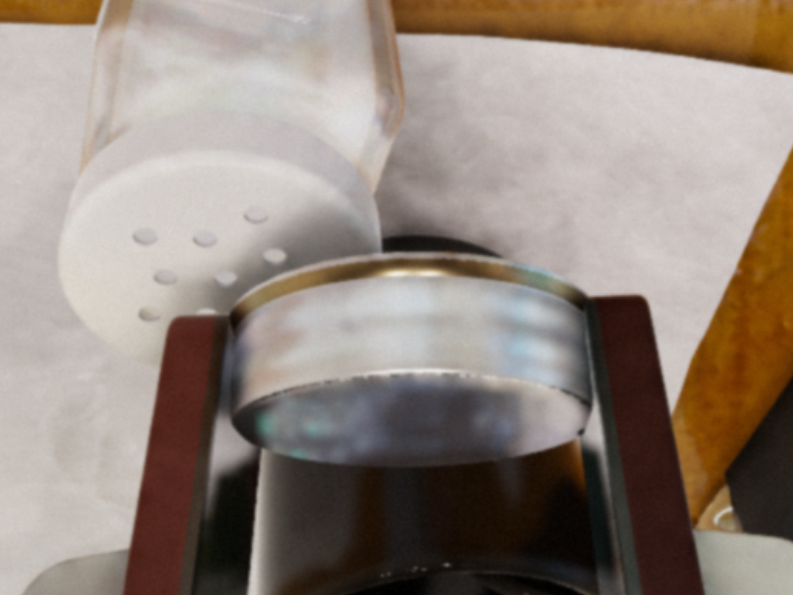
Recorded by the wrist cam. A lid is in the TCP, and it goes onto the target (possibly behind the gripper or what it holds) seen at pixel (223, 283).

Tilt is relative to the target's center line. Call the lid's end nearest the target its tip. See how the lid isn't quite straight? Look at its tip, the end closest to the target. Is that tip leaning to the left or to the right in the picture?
Right

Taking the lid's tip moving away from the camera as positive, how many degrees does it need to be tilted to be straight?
21°

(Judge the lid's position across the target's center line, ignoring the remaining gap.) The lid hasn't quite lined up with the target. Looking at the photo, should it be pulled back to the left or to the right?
It should be pulled back to the left.

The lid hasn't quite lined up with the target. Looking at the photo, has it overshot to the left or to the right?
It has overshot to the right.
